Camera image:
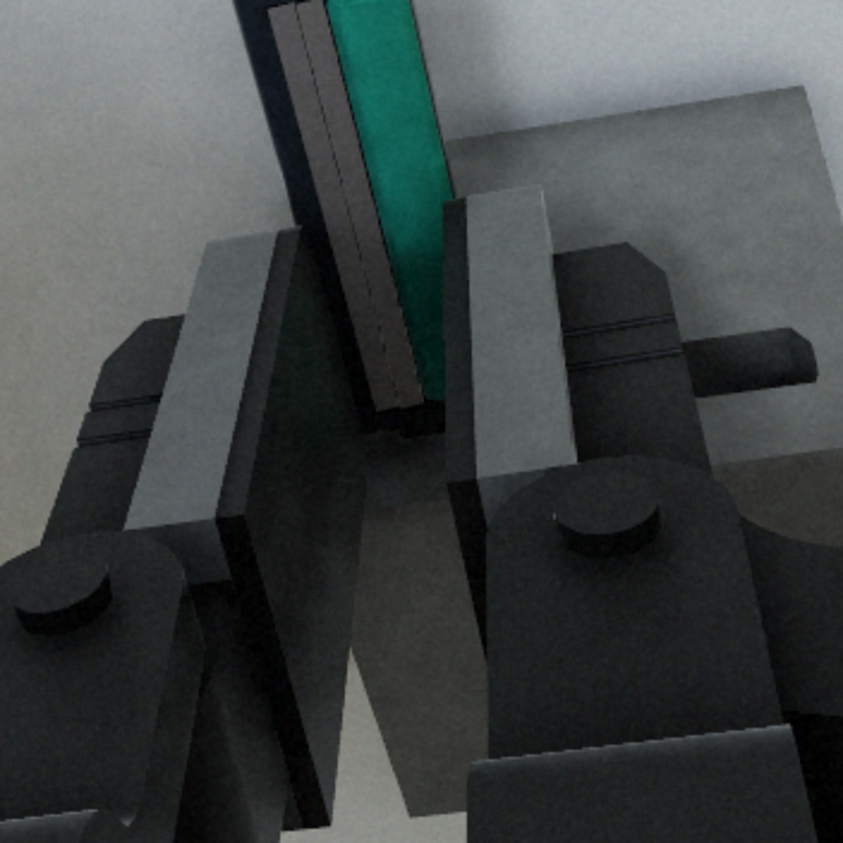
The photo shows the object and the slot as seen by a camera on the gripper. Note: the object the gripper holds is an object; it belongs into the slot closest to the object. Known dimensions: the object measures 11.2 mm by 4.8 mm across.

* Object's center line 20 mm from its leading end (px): [372, 193]
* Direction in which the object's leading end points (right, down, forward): [0.22, 0.79, 0.58]
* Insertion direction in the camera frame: [0.19, 0.68, 0.71]
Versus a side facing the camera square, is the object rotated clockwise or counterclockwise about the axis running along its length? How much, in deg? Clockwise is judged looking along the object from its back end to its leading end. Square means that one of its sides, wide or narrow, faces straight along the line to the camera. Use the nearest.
10 degrees clockwise
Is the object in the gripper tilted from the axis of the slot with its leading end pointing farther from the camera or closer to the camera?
Closer
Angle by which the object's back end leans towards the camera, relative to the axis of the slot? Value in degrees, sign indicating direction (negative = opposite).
-10
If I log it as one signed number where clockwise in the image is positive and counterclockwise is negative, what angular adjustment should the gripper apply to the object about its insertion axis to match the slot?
-2°
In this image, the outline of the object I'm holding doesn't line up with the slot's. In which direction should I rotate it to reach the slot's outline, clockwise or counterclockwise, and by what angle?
Counterclockwise, 2°.
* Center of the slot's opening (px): [449, 403]
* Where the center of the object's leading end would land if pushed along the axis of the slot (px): [434, 442]
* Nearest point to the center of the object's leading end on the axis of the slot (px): [440, 368]
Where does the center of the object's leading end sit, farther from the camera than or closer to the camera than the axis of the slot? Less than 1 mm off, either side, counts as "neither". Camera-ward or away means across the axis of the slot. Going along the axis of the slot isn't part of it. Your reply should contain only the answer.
Closer
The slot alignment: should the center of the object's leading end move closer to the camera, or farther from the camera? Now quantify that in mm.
3.4 mm farther
